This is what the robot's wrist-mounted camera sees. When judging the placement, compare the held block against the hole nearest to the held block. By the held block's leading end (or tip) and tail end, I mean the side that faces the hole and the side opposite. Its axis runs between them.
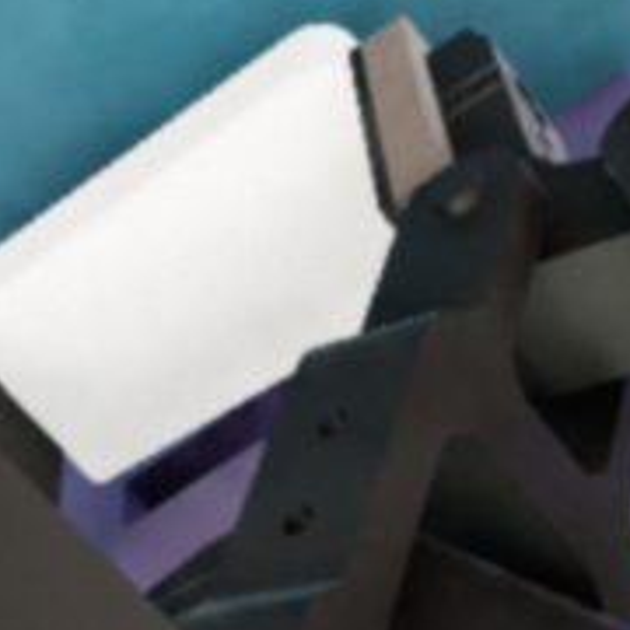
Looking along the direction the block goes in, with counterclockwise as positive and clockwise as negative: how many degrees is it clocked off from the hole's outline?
-7°

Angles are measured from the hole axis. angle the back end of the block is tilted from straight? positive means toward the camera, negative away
+8°

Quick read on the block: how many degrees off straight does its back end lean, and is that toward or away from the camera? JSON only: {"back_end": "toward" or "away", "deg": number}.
{"back_end": "toward", "deg": 8}
